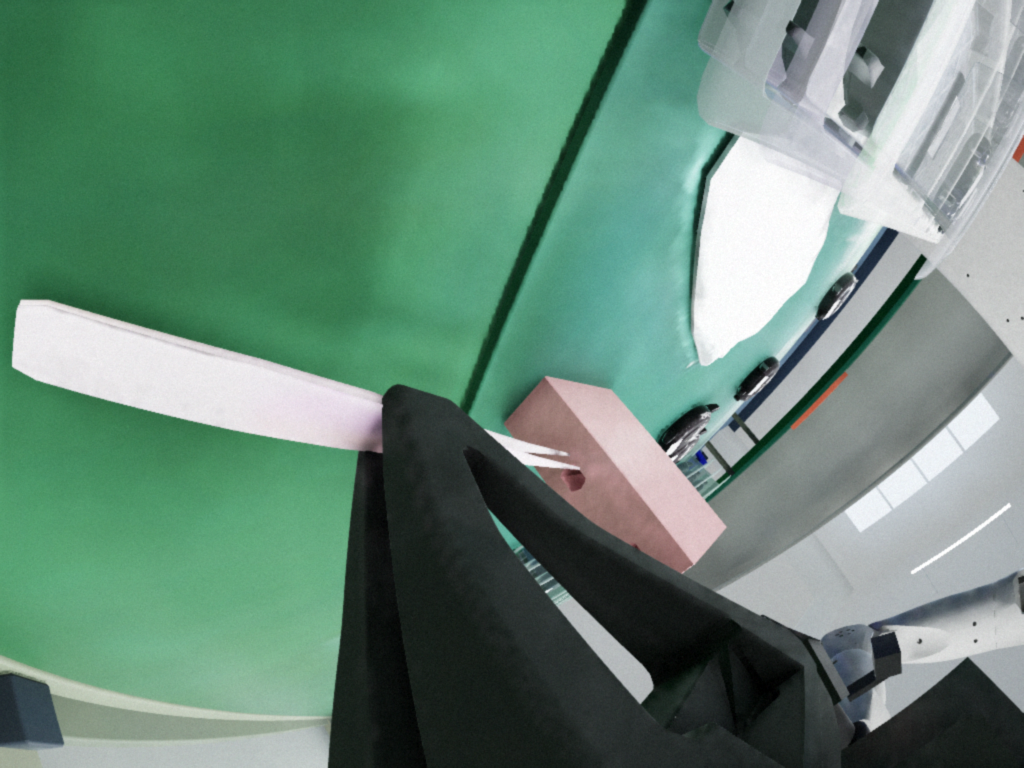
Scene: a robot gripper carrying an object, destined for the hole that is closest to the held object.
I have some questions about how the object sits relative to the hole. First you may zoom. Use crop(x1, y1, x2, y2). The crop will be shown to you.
crop(520, 410, 640, 530)
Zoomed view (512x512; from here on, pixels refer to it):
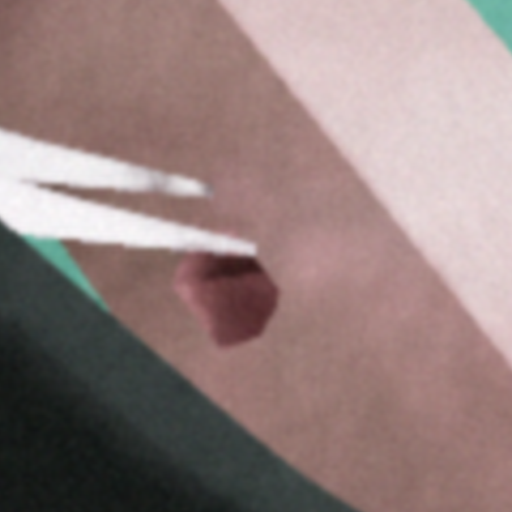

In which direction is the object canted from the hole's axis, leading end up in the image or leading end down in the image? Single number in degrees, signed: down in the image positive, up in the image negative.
7

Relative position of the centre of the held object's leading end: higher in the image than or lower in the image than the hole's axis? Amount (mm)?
higher, 4 mm

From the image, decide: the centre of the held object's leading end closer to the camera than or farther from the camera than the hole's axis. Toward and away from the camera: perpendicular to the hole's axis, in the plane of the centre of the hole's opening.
closer

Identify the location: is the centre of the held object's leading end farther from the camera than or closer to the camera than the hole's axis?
closer
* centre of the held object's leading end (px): (229, 220)
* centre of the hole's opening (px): (226, 289)
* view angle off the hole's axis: 29°
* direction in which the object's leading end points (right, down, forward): [0.59, 0.22, 0.78]
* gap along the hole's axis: 1 mm
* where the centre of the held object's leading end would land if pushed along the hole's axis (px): (237, 219)
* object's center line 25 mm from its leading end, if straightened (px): (7, 242)
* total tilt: 7°
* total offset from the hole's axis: 5 mm
